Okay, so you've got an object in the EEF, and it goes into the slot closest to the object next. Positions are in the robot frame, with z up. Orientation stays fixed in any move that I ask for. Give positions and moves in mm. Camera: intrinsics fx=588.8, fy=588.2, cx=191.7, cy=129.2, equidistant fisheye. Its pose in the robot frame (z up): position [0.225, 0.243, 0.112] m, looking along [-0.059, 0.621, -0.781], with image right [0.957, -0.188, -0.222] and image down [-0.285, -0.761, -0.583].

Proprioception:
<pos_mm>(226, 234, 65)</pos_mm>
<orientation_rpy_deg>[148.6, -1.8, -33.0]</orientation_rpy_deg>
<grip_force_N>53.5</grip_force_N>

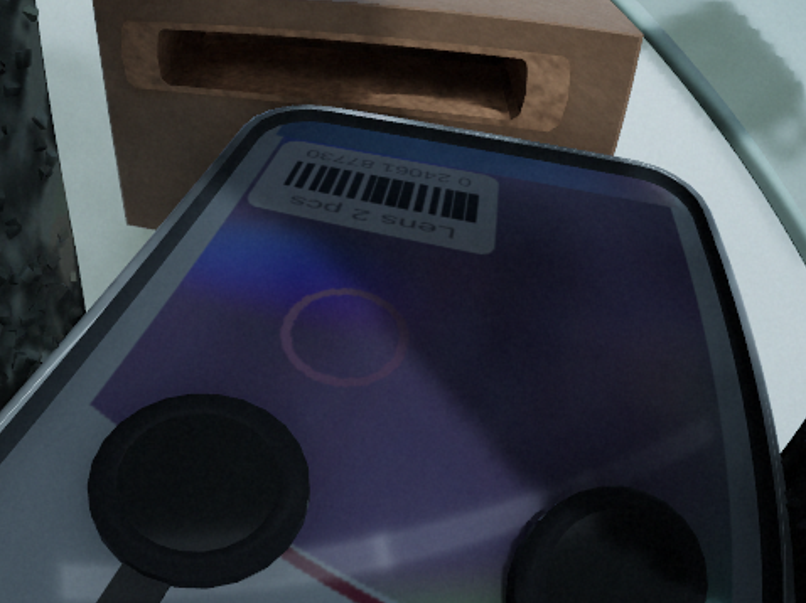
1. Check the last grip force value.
53.5 N
